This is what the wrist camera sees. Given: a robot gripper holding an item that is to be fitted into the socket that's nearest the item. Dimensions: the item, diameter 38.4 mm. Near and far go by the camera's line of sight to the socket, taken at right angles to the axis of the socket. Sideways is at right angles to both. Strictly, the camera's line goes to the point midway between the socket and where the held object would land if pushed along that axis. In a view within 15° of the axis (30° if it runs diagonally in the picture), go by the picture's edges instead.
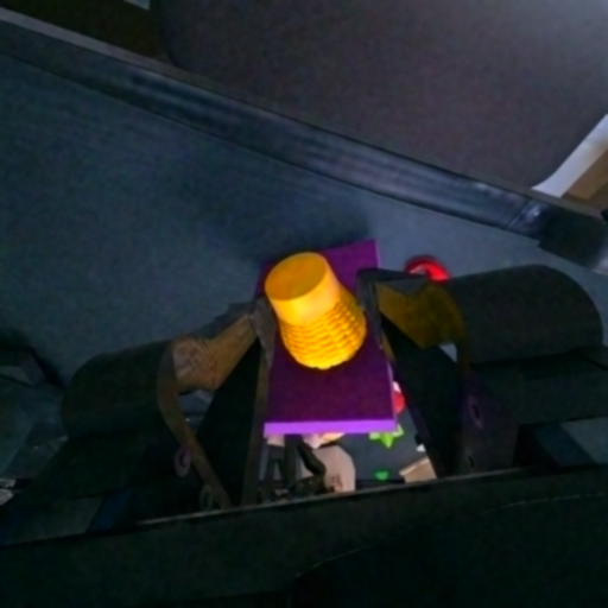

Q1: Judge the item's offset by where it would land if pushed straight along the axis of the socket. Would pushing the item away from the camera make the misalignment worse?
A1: No
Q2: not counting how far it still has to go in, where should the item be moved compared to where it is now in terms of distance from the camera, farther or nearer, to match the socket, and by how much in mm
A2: farther, 11 mm
